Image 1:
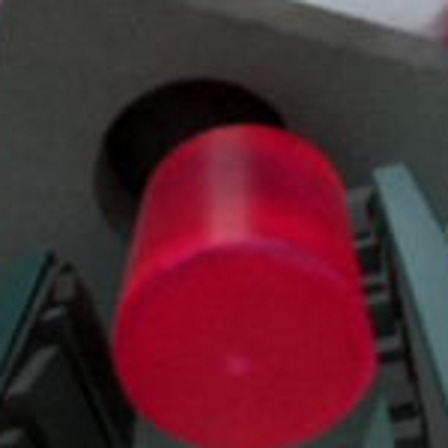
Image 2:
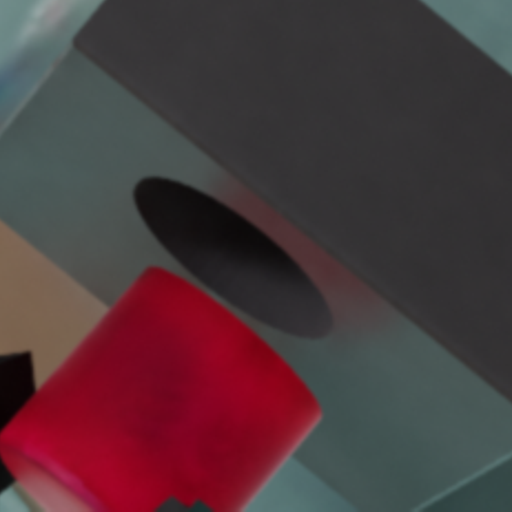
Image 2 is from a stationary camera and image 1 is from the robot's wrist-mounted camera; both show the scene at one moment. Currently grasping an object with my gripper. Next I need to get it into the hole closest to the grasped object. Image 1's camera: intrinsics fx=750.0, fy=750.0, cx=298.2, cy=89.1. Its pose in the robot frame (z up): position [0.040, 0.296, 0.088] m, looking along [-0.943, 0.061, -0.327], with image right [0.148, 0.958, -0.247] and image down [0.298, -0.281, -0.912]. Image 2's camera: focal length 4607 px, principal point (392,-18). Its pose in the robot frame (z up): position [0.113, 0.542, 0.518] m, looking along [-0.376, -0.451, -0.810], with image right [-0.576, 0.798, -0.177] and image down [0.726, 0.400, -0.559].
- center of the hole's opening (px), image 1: (197,177)
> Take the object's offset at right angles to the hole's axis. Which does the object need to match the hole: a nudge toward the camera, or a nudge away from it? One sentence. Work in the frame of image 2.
It needs a nudge toward the camera.
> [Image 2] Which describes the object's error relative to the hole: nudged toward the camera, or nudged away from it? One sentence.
It's nudged away from the camera.
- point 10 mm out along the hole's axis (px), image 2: (184,319)
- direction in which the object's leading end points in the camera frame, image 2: [0.64, -0.72, 0.27]
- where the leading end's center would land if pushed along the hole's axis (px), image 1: (239,190)
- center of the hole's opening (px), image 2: (232,258)
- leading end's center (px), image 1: (243,215)
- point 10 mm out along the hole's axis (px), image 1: (199,207)
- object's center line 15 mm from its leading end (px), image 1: (243,281)
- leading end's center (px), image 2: (233,343)
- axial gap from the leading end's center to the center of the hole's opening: 8.1 mm
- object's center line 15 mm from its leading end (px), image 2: (153,433)
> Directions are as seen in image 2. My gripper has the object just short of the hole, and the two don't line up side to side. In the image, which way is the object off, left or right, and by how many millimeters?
Right, 6.6 mm
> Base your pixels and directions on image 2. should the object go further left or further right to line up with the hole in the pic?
further left
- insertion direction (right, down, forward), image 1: [-0.15, -0.30, 0.94]
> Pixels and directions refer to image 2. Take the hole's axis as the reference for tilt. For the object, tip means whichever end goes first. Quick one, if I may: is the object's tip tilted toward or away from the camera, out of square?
Toward
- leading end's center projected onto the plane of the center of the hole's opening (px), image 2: (272,293)
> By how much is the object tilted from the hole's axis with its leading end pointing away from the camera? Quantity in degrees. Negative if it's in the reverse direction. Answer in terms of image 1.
-5
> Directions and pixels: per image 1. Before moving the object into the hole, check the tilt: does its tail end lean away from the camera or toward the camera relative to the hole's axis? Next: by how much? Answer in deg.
5° away
